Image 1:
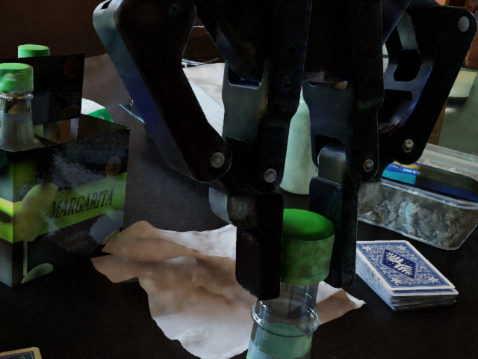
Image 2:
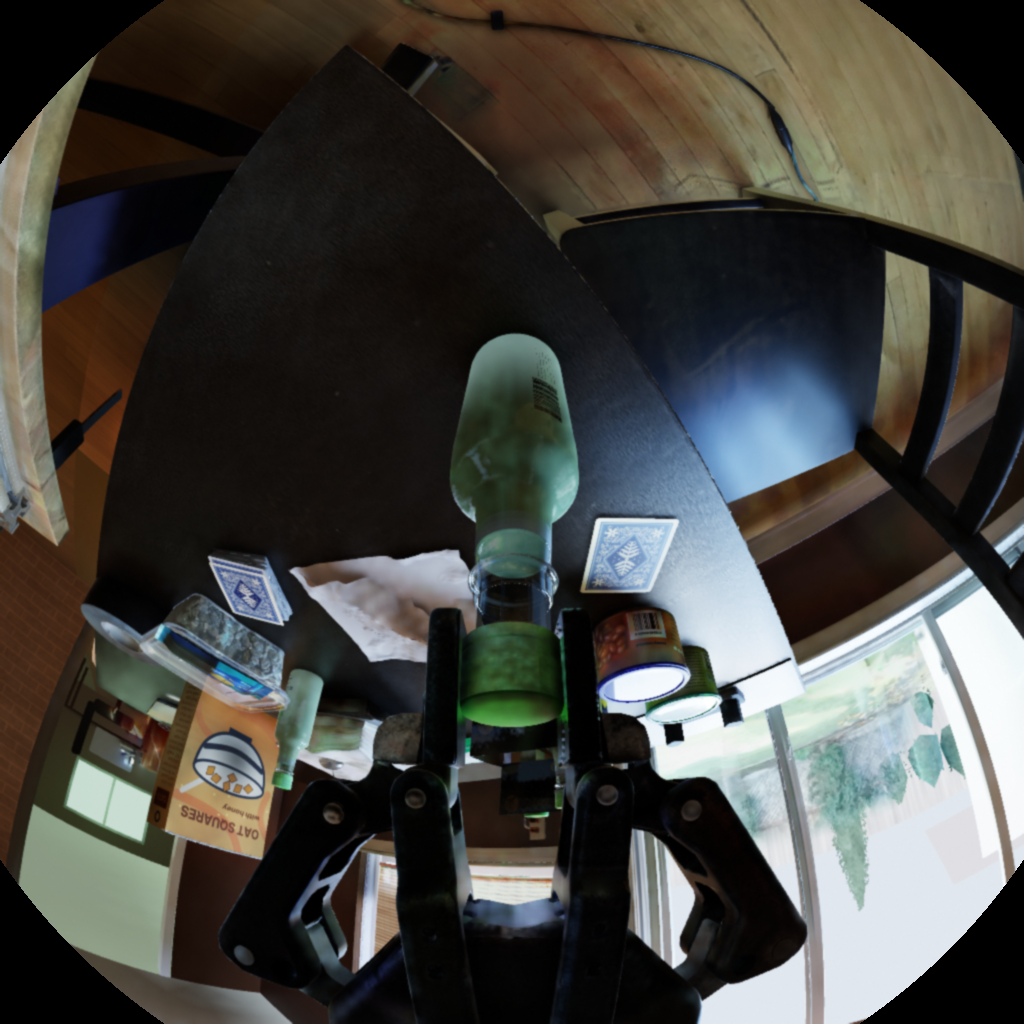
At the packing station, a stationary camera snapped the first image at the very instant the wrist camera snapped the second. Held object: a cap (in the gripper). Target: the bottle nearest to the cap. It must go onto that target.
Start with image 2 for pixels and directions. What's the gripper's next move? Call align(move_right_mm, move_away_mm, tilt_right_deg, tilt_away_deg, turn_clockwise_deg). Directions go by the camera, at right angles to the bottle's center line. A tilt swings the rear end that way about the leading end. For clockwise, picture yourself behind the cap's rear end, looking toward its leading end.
align(0.2, 0.0, -1, 0, 0)
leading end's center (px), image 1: (293,267)
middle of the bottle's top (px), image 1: (292,272)
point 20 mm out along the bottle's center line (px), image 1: (300,222)
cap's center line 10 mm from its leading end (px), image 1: (297,242)
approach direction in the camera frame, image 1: [-0.11, 0.93, 0.36]
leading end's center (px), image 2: (511,647)
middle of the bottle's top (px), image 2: (512,639)
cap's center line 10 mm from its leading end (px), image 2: (511,682)
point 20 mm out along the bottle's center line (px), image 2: (511,712)
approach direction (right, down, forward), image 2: [0.01, -0.68, 0.73]
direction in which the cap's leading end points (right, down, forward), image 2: [0.00, -0.68, 0.73]
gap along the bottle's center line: 2.2 mm
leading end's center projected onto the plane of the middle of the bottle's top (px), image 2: (511,639)
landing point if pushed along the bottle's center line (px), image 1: (292,272)
